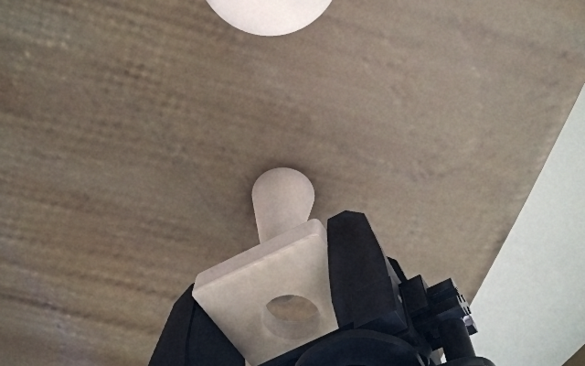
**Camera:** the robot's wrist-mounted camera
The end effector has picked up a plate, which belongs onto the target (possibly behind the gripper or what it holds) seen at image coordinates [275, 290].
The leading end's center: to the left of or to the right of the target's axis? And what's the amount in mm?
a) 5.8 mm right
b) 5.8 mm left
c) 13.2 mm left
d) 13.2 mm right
a

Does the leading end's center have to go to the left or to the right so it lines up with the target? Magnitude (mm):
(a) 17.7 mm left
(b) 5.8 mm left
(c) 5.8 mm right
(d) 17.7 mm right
b

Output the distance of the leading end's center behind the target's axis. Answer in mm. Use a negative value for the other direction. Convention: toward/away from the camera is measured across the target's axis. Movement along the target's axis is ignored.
+1.6

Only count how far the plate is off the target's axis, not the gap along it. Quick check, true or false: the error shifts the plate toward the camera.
False

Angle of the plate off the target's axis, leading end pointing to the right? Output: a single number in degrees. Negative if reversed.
+1

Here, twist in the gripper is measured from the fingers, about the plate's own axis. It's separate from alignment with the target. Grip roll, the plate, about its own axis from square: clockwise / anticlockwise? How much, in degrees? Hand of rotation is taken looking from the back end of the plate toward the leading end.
clockwise, 1°

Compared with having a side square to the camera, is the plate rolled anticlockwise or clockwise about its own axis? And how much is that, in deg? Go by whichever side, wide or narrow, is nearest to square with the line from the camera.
anticlockwise, 34°
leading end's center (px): [293, 297]
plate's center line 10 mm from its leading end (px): [292, 318]
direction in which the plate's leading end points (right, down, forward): [0.04, -0.47, 0.88]

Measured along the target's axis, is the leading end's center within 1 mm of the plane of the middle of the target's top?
yes
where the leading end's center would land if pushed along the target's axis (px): [293, 295]
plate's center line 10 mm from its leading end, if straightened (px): [292, 319]
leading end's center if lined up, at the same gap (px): [275, 292]
